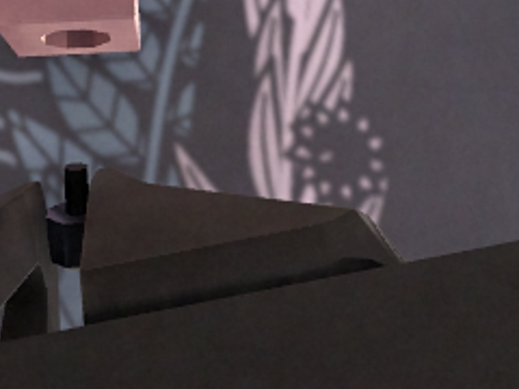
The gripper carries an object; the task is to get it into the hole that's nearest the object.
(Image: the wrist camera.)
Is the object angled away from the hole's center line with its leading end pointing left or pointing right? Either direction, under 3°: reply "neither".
neither

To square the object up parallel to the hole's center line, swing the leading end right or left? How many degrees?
1° right

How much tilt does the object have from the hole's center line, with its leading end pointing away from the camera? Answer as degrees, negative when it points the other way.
-23

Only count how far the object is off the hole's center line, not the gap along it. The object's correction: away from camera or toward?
Toward the camera.
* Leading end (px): (75, 166)
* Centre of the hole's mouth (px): (76, 39)
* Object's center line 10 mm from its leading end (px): (78, 231)
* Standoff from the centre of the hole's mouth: 18.5 mm
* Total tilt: 23°
